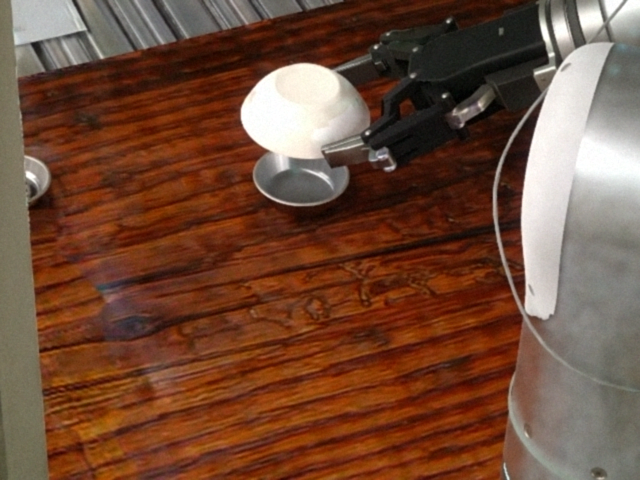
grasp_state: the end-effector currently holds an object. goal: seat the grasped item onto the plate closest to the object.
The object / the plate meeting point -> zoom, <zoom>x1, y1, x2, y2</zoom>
<zoom>220, 90, 420, 290</zoom>
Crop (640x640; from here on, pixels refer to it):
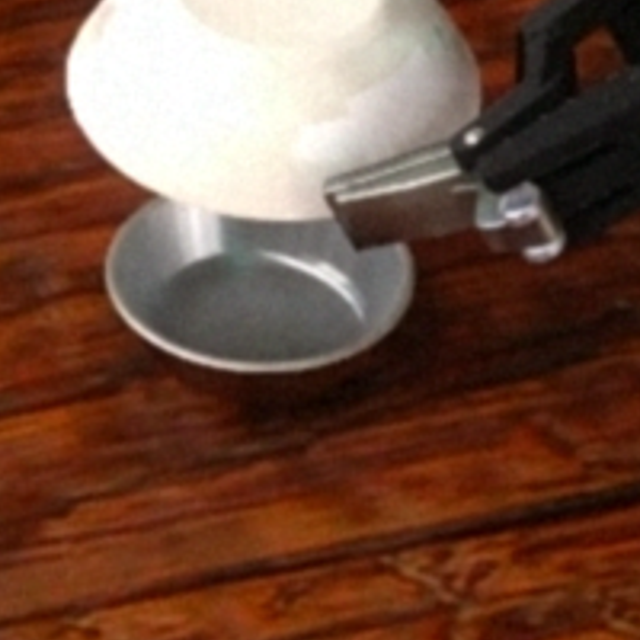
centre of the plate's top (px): x=260, y=268
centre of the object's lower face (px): x=273, y=85
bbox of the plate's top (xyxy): [104, 172, 415, 368]
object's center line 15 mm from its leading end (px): x=275, y=38
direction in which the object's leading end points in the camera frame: [-0.03, 0.72, 0.69]
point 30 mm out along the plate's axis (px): x=263, y=173
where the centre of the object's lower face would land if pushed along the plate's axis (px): x=268, y=255
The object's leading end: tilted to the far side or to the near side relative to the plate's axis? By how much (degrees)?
far side, 3 deg
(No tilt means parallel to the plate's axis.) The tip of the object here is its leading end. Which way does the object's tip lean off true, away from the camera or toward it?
Away
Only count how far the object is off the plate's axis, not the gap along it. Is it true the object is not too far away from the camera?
No
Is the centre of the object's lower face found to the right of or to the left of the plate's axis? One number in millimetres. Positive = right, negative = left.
1.7
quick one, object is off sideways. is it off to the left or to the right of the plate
to the right
